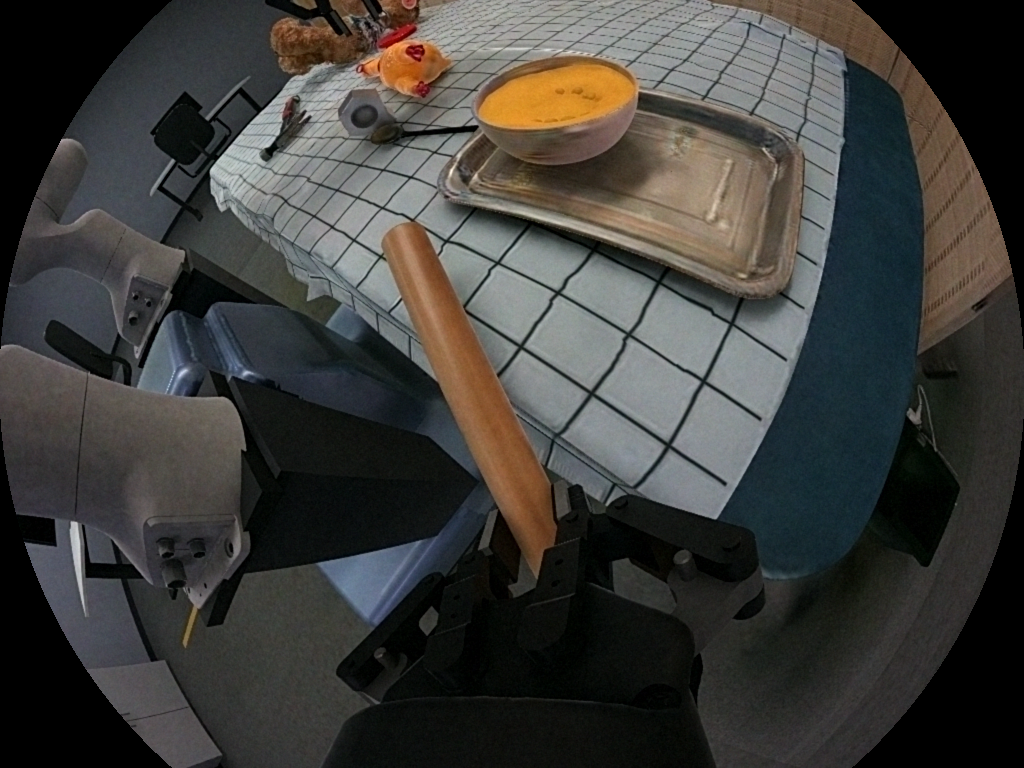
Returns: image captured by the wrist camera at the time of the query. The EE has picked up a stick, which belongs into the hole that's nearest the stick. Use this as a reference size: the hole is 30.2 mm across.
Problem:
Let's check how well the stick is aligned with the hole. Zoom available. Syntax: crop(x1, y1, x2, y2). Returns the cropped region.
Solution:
crop(150, 10, 600, 460)
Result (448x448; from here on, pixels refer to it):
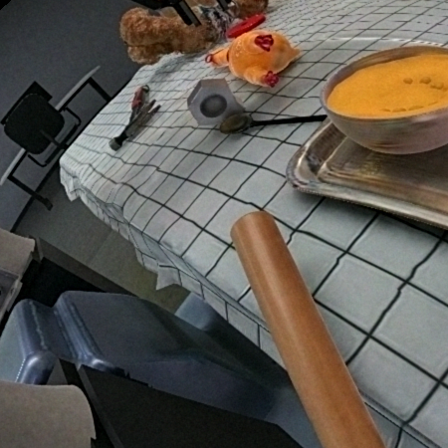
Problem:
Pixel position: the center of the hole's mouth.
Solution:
(213, 105)
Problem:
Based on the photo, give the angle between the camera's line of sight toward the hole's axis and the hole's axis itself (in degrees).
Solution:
20°
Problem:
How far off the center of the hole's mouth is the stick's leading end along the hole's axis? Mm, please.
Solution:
Can't tell exactly from this far: roughly 233 to 277 mm. A closer look would settle it.
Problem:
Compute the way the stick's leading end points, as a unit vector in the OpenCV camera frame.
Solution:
[-0.44, -0.88, 0.15]
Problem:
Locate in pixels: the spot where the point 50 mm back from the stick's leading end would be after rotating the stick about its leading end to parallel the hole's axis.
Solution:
(272, 287)
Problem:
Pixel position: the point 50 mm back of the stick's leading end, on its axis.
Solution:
(282, 295)
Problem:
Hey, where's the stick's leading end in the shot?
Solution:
(251, 226)
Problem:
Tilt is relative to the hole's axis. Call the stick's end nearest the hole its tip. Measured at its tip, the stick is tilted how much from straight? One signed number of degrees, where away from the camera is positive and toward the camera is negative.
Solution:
-12°
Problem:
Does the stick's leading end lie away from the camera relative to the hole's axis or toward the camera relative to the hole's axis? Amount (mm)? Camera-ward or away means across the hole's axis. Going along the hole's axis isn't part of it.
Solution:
toward, 10 mm
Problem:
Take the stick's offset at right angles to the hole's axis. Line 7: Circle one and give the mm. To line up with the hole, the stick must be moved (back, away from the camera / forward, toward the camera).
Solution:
Back, away from the camera, 10 mm
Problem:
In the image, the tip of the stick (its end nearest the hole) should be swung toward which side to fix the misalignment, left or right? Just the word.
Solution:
right
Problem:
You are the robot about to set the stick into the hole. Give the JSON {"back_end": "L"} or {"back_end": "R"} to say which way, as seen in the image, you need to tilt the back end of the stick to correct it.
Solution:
{"back_end": "L"}
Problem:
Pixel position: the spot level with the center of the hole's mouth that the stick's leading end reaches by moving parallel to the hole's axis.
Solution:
(211, 98)
